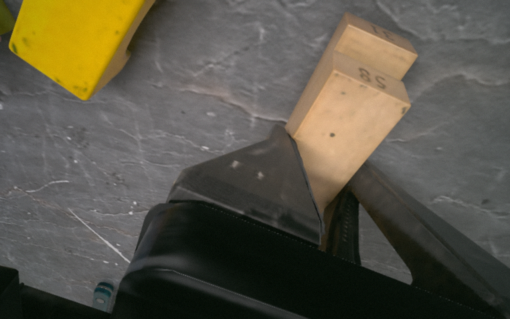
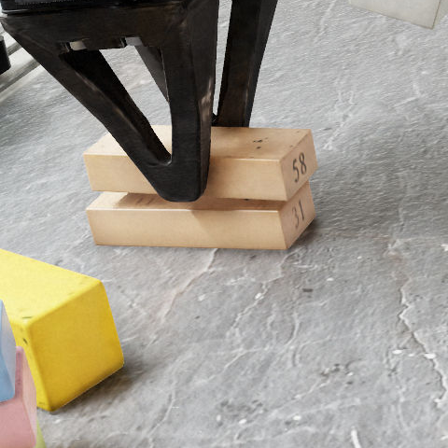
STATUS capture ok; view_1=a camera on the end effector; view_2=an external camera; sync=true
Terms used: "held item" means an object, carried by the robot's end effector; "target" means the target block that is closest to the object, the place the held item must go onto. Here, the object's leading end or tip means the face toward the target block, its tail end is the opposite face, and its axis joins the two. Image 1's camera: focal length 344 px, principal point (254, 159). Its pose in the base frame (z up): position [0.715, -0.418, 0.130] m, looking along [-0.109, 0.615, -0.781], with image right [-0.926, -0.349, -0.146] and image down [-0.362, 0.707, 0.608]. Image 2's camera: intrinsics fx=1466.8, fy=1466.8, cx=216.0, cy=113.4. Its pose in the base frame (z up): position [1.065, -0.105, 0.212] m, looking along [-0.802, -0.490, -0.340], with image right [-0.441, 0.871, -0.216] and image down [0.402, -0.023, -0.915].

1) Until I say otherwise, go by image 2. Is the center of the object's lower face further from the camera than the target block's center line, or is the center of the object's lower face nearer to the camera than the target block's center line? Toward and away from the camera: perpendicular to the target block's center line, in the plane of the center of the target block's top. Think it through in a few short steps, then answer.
Image 2: leading end at (203, 180), target block at (194, 193)
Image 1: leading end at (311, 151), target block at (326, 131)
Let g be the gap along the axis, d the offset away from image 2's camera, and s the offset to the right in image 2
s ≈ 3.9 mm
In image 2 it looks 3.5 mm out along the axis: 0.92 g + 0.39 d = 3.5
In image 1 it looks -5.7 mm across the axis (right is positive): 1.0 d + 0.06 s = -5.7
Solving: g = 6.3 mm, d = -5.9 mm
Answer: nearer

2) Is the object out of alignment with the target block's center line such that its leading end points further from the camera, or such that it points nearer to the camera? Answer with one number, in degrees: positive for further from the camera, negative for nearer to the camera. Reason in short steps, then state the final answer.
Leading end at (203, 180)
10 mm back along its center line: (197, 153)
If it were straight, that would be at (196, 153)
The difference has a component of 0.2 px nearer to the camera
At about 1.09 px/mm, that's 0.2 / 1.09 = 0.2 mm
Its tail end leans asin(0.2 / 10) = 1° that way, so its leading end points further from the camera
Answer: +1

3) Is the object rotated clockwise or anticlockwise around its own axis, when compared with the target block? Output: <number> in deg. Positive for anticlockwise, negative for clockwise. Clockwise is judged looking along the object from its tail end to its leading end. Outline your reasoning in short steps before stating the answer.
Across its leading end, its midline runs from (109, 176) to (304, 184)
Matched to the target block, that would run from (108, 177) to (305, 183)
So it's rolled about 1° clockwise
Answer: -1

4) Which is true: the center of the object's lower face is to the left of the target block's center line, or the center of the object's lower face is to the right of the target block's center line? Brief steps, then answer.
Leading end at (203, 180), target block at (194, 193)
Gap along the axis ≈ 6.3 mm
Pushed straight on, it lands at (207, 197)
Its miss has a component of 11.5 px to the right
Scale that way ≈ 2.97 px/mm
Offset = 11.5 / 2.97 = 3.9 mm
Answer: right

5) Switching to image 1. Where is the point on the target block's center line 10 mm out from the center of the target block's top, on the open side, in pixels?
(326, 147)

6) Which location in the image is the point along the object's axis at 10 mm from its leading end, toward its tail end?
(310, 169)

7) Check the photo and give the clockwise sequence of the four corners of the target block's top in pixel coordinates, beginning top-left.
(347, 21), (421, 54), (311, 206), (258, 186)

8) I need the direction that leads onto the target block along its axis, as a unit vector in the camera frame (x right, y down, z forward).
[0.15, -0.61, 0.78]

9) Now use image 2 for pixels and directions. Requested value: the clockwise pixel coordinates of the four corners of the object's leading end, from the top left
(91, 191), (127, 161), (319, 168), (288, 201)

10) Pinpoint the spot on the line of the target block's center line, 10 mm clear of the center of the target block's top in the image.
(187, 166)

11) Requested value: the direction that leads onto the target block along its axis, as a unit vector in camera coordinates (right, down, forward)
[0.22, 0.92, 0.34]

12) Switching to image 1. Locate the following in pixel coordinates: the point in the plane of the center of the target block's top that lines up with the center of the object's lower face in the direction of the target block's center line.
(311, 141)

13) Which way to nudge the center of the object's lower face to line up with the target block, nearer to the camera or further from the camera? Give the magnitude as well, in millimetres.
4.5 mm nearer

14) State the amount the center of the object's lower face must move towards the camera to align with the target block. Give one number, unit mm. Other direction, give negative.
+4.5
